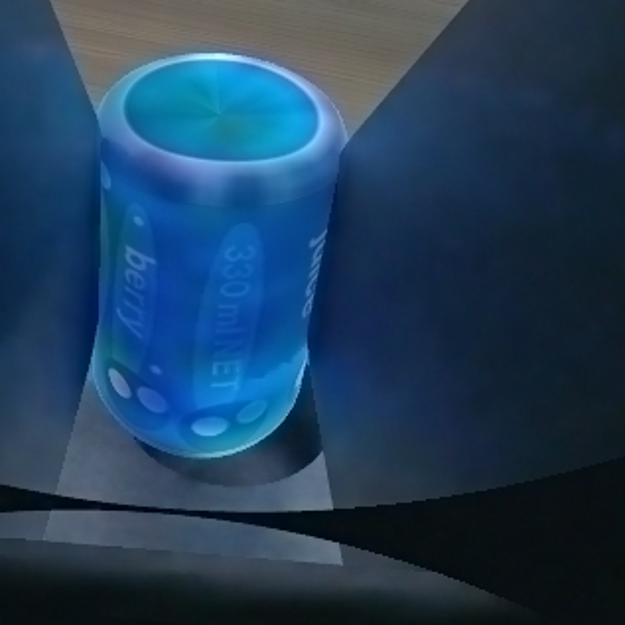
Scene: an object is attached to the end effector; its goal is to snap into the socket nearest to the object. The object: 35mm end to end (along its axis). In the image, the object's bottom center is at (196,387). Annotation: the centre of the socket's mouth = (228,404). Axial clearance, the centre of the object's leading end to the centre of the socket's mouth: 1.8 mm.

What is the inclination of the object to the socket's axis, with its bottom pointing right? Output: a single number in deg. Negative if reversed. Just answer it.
0
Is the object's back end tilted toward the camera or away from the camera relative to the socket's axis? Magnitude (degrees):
toward, 5°
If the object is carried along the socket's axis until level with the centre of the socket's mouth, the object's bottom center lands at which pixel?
(194,399)
